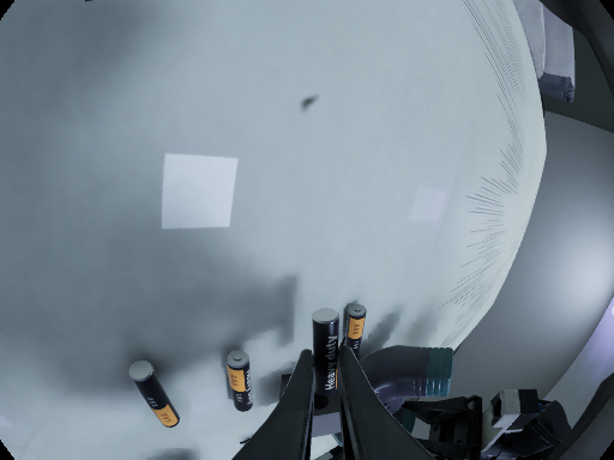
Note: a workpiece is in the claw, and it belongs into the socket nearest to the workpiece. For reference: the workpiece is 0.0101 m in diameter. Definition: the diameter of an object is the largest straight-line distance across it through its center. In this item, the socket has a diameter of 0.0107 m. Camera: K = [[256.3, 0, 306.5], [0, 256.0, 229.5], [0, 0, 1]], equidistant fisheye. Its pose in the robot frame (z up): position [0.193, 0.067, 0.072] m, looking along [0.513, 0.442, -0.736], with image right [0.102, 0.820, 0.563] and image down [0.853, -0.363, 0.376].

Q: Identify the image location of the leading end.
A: [325, 390]
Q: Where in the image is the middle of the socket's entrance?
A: [318, 400]
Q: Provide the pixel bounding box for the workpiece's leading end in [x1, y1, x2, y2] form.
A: [314, 382, 336, 398]
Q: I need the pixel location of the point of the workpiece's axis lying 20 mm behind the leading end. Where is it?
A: [325, 361]
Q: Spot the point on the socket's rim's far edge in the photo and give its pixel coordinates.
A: [321, 393]
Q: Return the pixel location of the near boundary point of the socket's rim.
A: [316, 408]
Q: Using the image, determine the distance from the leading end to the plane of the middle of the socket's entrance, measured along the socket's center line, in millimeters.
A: 19
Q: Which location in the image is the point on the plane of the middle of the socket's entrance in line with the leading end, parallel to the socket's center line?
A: [318, 408]
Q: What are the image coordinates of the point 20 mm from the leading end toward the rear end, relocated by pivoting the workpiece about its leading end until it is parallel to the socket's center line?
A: [334, 365]
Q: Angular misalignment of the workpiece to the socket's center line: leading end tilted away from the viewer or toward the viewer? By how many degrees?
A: 4.1° toward
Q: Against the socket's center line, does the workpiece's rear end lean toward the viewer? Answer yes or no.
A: no
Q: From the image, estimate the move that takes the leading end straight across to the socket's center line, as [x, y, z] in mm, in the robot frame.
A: [0.9, 3.0, -4.2]
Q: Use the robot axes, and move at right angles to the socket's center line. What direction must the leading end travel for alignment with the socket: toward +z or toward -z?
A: -z
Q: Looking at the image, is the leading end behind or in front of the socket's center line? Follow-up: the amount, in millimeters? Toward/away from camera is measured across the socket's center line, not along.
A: 5 mm in front
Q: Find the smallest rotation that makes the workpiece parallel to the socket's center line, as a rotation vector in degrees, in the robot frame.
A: [3, 11, -4]
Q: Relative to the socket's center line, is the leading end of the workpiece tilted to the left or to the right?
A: right
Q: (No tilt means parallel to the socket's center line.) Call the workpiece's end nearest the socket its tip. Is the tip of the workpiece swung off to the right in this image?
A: Yes.
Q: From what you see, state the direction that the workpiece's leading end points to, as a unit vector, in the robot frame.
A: [0.96, -0.21, 0.20]
